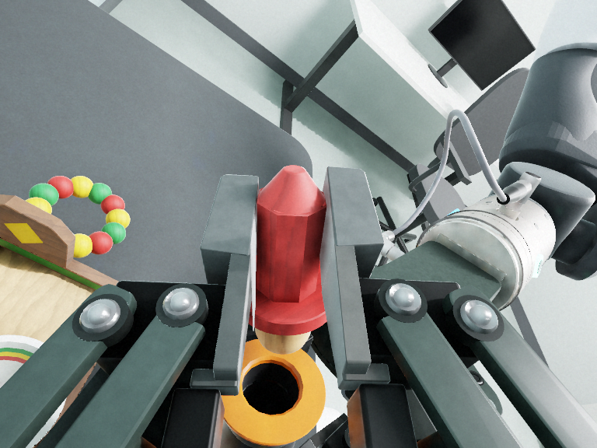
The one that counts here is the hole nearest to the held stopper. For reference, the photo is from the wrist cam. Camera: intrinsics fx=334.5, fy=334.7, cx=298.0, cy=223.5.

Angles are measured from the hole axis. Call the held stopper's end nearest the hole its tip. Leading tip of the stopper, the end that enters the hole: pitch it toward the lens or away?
Toward the lens
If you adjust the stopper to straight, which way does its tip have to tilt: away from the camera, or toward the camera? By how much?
Toward the camera, 3 degrees
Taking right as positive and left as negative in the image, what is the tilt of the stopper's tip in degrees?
7°
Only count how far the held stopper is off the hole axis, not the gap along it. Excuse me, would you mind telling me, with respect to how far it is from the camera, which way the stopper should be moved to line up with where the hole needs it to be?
Nearer the camera
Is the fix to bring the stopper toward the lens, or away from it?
Toward the lens, 8.2 mm.
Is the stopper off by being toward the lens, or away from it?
Away from the lens, 8.2 mm.
